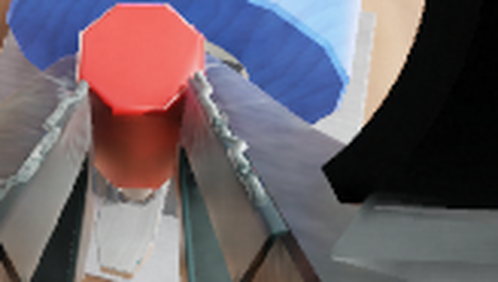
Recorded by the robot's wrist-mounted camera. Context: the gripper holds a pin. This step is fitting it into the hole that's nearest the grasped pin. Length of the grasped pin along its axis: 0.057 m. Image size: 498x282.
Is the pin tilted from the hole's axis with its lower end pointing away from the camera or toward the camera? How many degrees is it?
0 degrees

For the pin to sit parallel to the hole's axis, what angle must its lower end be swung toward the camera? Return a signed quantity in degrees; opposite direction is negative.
0

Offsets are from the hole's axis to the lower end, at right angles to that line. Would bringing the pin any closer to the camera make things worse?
Yes

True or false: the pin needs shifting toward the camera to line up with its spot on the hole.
False

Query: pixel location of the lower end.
(136, 194)

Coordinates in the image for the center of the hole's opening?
(137, 181)

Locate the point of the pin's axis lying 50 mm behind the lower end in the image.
(140, 79)

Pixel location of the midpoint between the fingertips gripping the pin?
(140, 91)

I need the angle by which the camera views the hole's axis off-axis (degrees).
17 degrees

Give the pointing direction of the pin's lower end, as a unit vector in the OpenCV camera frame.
[0.00, 0.45, 0.89]

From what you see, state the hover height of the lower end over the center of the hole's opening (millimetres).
1 mm

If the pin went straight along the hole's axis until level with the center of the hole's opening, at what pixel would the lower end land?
(136, 195)

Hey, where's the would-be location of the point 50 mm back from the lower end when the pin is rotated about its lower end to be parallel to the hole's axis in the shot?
(143, 82)
